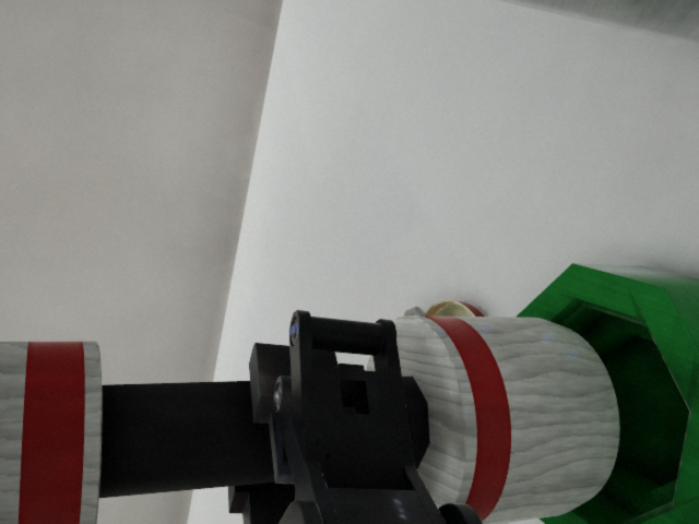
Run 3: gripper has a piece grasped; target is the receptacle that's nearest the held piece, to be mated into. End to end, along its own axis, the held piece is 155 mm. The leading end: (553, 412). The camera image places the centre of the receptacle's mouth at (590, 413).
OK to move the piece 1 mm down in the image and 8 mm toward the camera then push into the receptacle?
Yes. It's already straight, so go ahead.
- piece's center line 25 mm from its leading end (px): (477, 417)
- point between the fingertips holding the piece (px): (277, 407)
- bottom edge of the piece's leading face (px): (565, 507)
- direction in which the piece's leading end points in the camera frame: [0.91, 0.04, 0.41]
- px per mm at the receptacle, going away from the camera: 2.7
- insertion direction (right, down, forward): [0.91, 0.03, 0.42]
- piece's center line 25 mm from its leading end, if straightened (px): (477, 418)
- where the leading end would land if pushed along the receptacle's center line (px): (568, 411)
